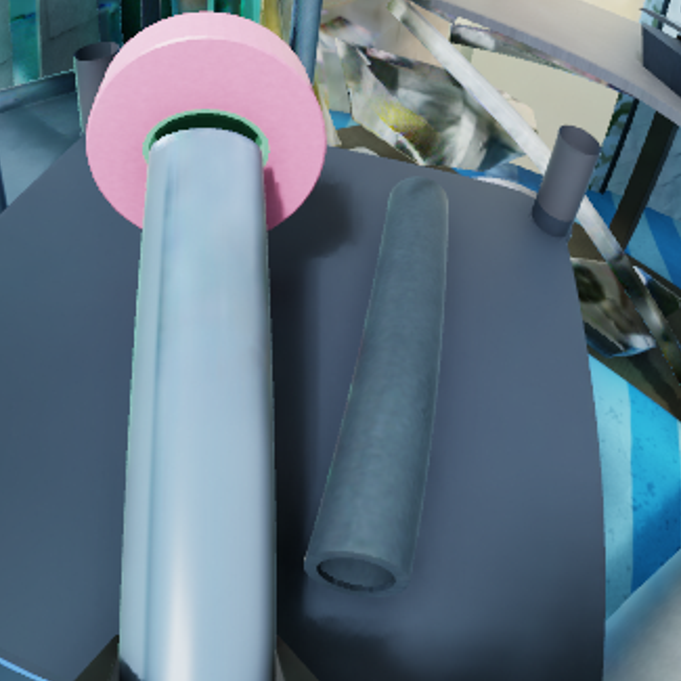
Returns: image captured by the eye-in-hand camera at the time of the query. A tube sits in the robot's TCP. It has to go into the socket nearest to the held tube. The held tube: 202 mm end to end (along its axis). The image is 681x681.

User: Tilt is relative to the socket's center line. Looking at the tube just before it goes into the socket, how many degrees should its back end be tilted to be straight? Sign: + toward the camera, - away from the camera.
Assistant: +19°
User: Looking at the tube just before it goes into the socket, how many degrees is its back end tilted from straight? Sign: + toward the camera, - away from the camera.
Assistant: -19°
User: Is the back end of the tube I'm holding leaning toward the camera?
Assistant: No.
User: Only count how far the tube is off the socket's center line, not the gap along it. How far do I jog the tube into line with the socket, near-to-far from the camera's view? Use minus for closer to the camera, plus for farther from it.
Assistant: +1.9 mm
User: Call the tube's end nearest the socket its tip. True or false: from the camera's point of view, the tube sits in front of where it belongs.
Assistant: True
